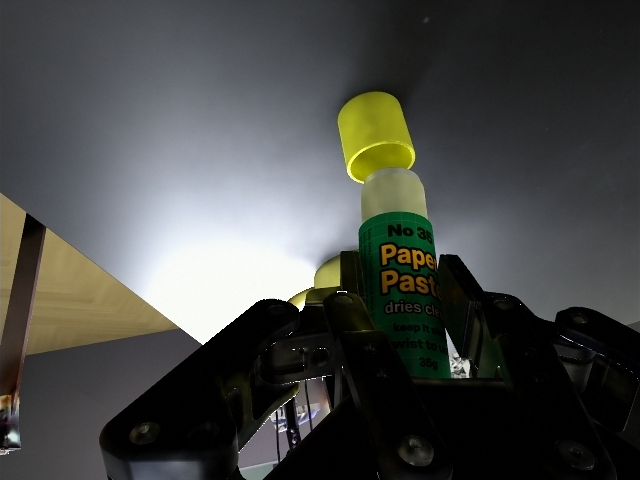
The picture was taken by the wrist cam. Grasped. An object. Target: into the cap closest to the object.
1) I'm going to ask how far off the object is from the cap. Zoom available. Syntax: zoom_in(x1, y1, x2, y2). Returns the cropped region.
zoom_in(240, 90, 550, 400)
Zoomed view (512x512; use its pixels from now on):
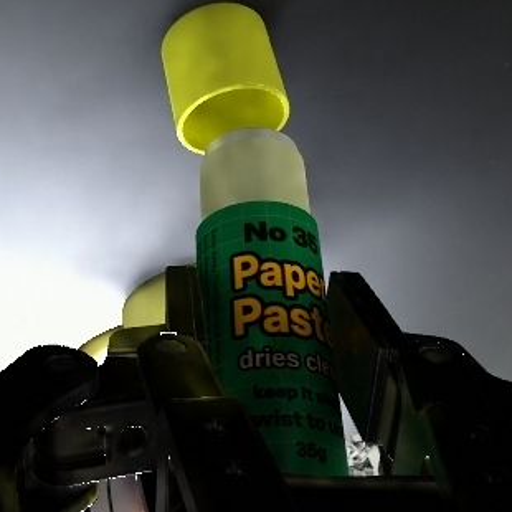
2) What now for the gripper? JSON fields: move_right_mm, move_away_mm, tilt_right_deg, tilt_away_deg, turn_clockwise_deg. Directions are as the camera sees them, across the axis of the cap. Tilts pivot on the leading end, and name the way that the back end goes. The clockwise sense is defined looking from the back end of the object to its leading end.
{"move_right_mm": -2.1, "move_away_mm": -3.2, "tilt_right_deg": 8, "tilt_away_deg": 6, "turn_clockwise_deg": 0}
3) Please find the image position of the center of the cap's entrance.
(233, 122)
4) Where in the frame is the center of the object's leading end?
(250, 156)
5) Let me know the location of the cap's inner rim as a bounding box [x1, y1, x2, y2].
[182, 88, 285, 152]
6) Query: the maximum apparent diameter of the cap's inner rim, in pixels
105 px
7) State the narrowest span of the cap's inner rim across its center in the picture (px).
60 px
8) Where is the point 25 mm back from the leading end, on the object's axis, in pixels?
(256, 236)
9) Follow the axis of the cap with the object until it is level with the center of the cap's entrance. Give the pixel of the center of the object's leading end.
(242, 127)
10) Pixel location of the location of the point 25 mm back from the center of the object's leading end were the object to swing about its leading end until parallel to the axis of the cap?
(271, 238)
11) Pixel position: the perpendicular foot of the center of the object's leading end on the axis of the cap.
(240, 151)
